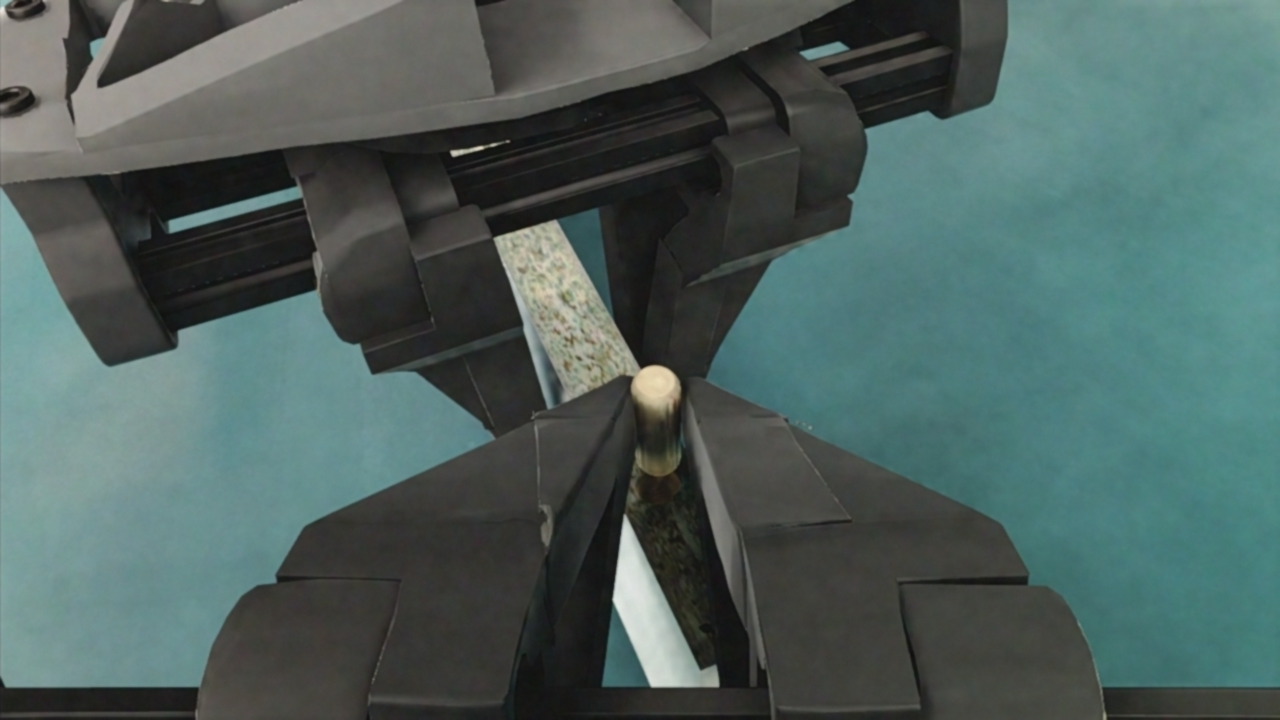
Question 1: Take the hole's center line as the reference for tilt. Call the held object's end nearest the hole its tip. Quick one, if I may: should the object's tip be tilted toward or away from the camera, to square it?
Toward

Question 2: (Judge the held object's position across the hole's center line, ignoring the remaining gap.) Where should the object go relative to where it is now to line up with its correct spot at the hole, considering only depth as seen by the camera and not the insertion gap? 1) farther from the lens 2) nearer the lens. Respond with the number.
2

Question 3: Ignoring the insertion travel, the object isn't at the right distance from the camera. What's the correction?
Bring it closer to the camera.

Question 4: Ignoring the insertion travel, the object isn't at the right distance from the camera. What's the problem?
It's too far from the camera.
